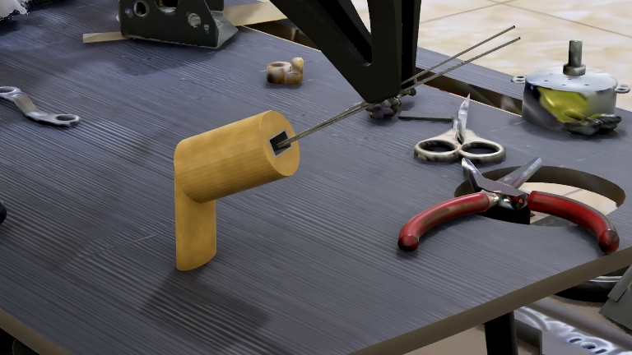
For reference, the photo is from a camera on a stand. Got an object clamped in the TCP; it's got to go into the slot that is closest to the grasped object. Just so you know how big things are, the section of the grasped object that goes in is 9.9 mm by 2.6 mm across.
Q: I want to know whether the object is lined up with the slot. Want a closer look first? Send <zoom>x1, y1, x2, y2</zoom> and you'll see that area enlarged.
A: <zoom>250, 100, 370, 220</zoom>
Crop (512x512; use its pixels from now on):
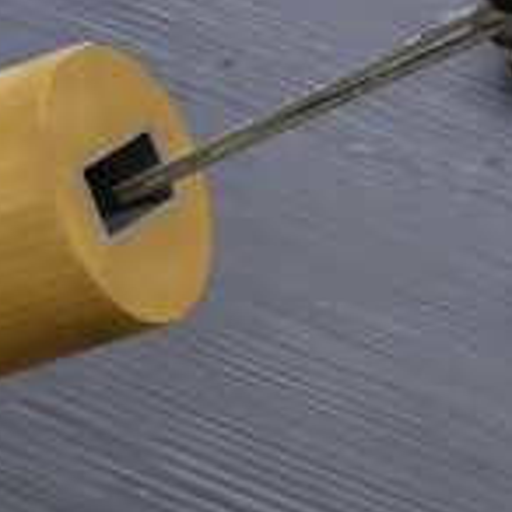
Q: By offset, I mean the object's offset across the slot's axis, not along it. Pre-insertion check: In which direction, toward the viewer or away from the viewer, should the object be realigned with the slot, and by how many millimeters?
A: Away from the viewer, 1.4 mm
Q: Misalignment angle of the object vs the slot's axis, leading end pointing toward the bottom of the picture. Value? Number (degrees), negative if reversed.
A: +6
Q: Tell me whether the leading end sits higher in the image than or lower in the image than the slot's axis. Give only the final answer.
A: lower
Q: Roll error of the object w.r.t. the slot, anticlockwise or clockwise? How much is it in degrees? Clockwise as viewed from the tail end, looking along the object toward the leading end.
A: 2° clockwise
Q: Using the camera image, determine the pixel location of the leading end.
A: (128, 191)
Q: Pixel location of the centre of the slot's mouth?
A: (128, 183)
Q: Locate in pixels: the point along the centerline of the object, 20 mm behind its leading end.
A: (292, 113)
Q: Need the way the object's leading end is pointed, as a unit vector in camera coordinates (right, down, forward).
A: [-0.78, 0.36, 0.51]
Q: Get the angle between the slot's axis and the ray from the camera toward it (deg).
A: 59
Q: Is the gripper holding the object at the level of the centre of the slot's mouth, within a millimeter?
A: yes
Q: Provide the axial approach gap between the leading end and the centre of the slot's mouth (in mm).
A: 0.6
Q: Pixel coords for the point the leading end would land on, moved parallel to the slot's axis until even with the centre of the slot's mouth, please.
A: (123, 192)
